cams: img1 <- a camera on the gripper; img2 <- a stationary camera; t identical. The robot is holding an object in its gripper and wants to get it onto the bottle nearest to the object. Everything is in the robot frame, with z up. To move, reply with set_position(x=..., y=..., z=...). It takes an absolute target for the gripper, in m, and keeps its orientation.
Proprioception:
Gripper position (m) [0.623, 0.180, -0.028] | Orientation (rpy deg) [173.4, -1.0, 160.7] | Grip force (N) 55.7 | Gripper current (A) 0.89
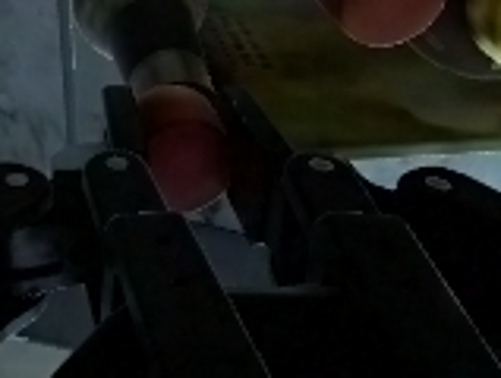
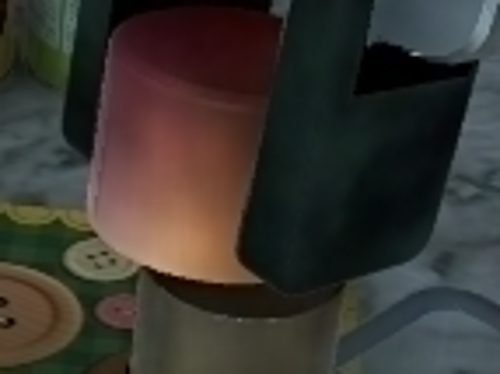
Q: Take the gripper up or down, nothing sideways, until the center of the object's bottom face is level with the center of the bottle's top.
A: set_position(x=0.623, y=0.180, z=-0.031)
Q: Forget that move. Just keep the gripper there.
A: set_position(x=0.623, y=0.180, z=-0.028)
